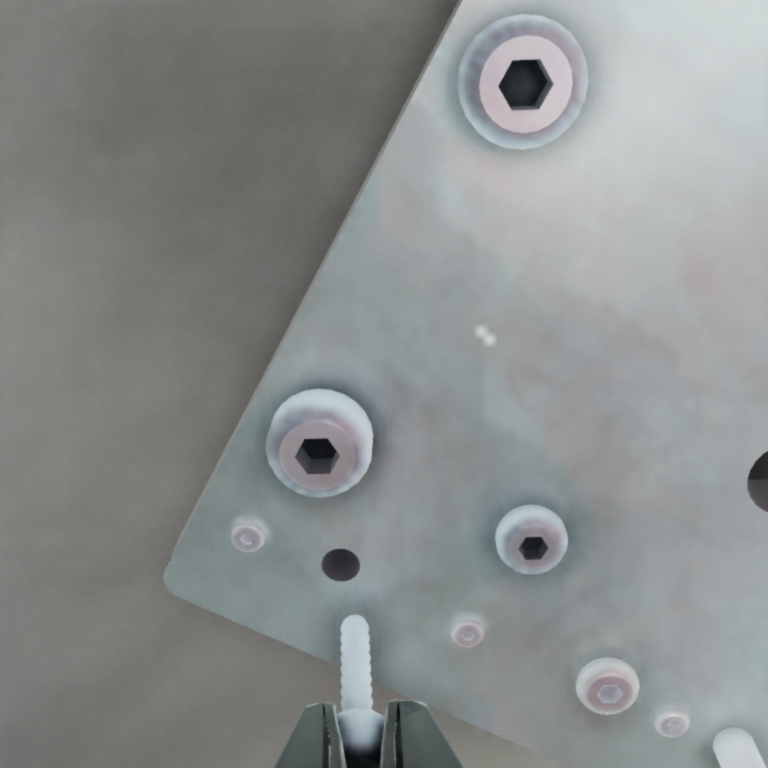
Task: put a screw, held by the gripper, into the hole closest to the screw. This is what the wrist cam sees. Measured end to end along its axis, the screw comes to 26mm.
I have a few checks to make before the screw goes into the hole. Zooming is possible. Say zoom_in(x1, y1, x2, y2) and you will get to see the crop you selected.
zoom_in(160, 418, 510, 768)
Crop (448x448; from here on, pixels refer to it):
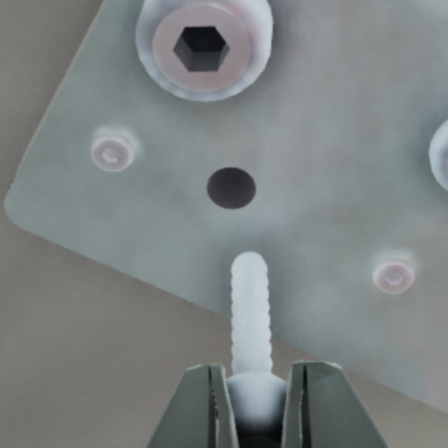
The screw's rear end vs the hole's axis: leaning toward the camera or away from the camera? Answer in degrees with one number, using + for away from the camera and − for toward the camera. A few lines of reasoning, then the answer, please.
If it were straight, the screw would be seen about 38° from end-on
It's seen about 37° from end-on
Its rear end leans 38 - 37 = 1° toward the camera, so its leading end points away from the camera
Answer: -1
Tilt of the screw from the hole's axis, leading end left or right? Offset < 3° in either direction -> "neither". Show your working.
Leading end at [249, 264]
20 mm back along its center line: [253, 412]
If it were straight, that would be at [236, 412]
The difference has a component of 16.5 px right
At about 11.77 px/mm, that's 16.5 / 11.77 = 1.4 mm
Its rear end leans asin(1.4 / 20) = 4° that way, so its leading end points left
Answer: Left
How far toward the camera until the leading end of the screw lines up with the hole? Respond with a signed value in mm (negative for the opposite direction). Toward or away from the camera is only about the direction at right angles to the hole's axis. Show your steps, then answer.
Leading end at [249, 264], hole at [231, 188]
Gap along the axis ≈ 2.4 mm
Pushed straight in, it lands at [250, 249]
Its miss has a component of 59.3 px away from the camera
Scale that way ≈ 8.2 px/mm
Offset = 59.3 / 8.2 = 7.2 mm
Answer: 7.2
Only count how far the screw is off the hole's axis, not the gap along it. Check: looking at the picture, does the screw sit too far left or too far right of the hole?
Too far right
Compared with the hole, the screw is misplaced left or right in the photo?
Right
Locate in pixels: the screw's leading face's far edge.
[247, 279]
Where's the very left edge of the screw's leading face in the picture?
[231, 263]
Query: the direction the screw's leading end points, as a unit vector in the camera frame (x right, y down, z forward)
[-0.05, -0.38, 0.92]
